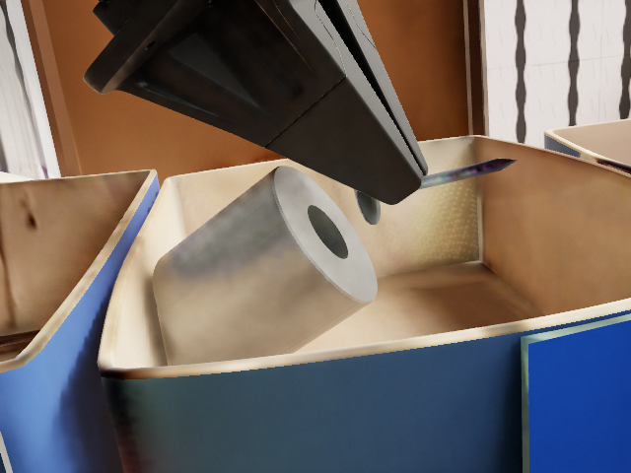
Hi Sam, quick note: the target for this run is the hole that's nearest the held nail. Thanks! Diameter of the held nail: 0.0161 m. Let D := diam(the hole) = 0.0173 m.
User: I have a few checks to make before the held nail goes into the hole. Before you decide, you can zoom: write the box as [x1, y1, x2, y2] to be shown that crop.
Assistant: [270, 10, 570, 310]
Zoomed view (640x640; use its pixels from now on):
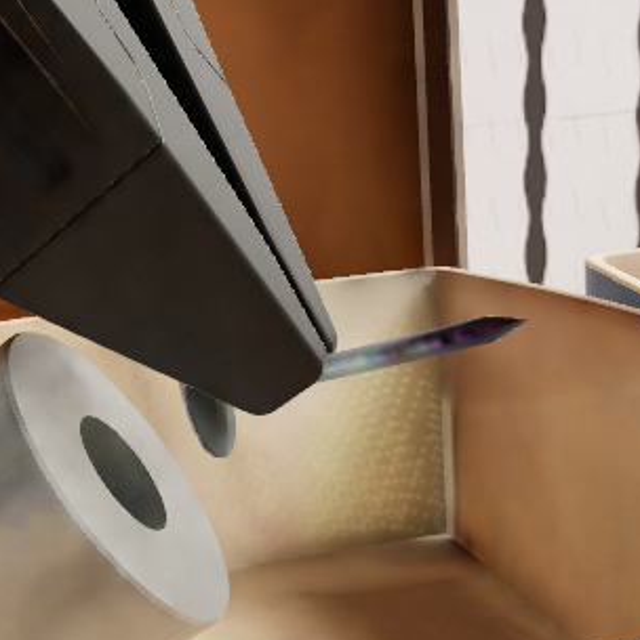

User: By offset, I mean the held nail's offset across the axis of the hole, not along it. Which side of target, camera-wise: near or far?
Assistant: Far.

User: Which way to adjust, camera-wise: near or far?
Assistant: Near.
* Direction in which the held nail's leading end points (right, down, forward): [-0.88, 0.20, 0.42]

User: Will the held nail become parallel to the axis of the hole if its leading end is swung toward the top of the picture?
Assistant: No

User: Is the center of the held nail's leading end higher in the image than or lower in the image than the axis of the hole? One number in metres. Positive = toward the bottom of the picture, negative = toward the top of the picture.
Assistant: -0.002

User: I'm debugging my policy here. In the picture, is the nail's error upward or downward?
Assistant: Upward
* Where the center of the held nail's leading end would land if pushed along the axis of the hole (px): [118, 453]
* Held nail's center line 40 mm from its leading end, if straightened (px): [472, 199]

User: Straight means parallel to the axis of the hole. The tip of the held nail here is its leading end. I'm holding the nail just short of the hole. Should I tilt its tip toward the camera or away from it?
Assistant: Toward the camera.
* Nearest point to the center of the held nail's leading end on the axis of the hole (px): [203, 416]
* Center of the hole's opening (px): [123, 472]
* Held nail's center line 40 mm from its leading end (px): [522, 316]
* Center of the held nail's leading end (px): [196, 397]
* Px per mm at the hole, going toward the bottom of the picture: 8.0
